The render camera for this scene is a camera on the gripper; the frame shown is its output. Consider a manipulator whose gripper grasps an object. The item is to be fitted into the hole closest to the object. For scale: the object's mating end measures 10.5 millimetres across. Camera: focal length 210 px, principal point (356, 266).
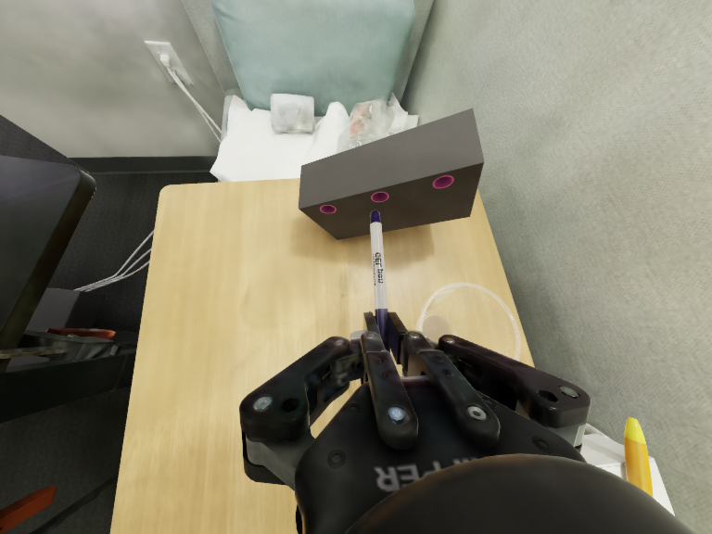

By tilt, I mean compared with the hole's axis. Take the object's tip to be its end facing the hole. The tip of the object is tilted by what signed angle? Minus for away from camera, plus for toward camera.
-2°
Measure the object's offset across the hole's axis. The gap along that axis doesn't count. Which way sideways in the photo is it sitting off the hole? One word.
left
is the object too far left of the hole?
yes
